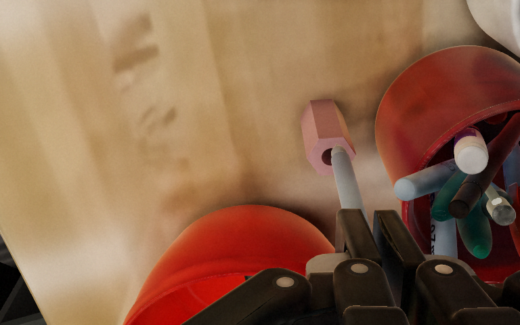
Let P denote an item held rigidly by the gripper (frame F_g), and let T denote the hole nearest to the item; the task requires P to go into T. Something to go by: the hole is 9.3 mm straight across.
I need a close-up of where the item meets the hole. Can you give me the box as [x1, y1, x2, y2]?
[290, 80, 390, 180]
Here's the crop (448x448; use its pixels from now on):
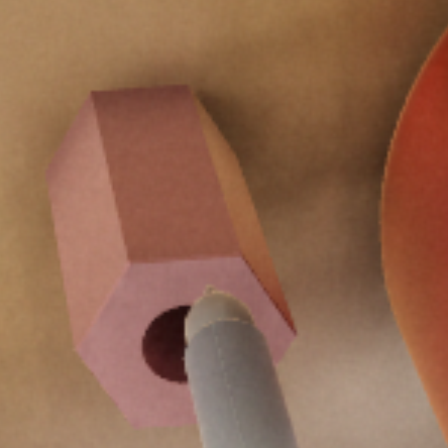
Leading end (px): x=209, y=287
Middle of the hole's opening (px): x=186, y=344
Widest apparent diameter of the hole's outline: 90 px
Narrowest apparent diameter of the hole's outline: 77 px
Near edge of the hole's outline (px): x=176, y=306
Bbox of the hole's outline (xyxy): [141, 305, 231, 383]
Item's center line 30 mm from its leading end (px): x=250, y=445
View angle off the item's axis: 29°
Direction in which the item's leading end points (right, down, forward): [0.01, -0.50, 0.87]
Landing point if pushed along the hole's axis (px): x=204, y=270
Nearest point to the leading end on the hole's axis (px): x=191, y=362
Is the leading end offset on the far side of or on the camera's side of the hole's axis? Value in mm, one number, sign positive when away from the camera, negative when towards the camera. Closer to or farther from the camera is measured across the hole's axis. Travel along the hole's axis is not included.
-7.9
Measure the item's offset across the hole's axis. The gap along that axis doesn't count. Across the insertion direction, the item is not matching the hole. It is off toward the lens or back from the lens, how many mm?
Toward the lens, 7.9 mm.
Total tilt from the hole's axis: 1°
